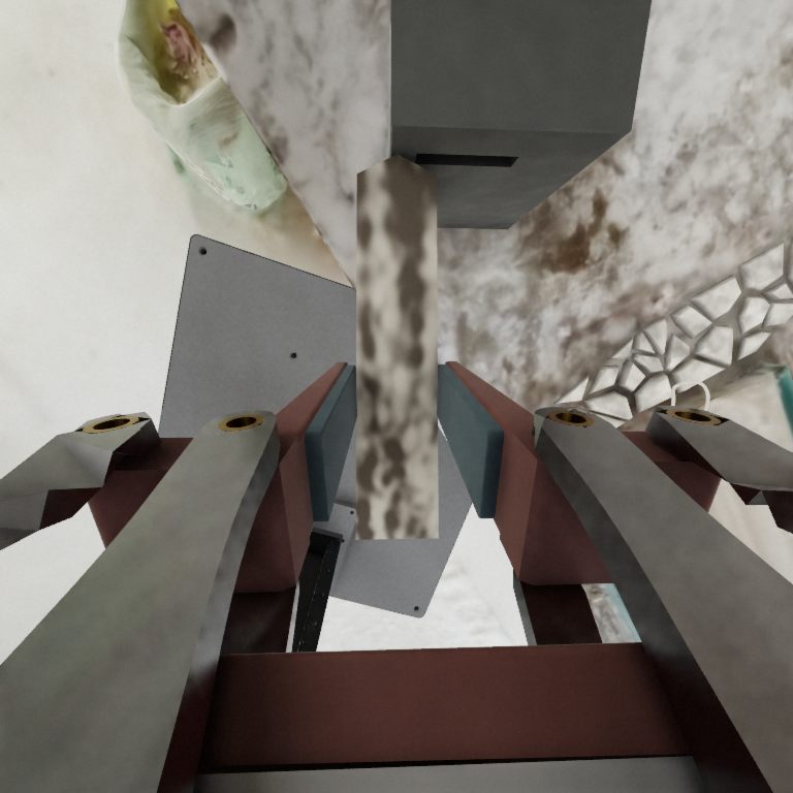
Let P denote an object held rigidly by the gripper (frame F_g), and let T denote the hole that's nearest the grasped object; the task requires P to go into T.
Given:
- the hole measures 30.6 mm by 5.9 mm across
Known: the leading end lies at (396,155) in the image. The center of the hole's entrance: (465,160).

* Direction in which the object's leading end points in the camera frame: [0.00, -0.95, -0.30]
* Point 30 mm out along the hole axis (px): (459,265)
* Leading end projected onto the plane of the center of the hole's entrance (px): (396,154)

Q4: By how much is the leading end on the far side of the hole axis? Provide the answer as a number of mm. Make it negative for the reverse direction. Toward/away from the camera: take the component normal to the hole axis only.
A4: -4.8
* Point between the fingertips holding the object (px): (396,390)

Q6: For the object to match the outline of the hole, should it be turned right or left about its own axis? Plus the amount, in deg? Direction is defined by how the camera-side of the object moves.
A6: Right, 1°
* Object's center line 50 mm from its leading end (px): (397,327)

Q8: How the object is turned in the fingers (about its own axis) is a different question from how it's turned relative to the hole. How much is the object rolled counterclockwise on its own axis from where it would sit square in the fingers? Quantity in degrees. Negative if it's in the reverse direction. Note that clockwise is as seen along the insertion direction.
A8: 0

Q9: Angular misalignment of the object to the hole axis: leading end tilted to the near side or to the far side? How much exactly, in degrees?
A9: Near side, 5°

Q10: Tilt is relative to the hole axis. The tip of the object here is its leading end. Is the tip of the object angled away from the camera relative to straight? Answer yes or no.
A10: no
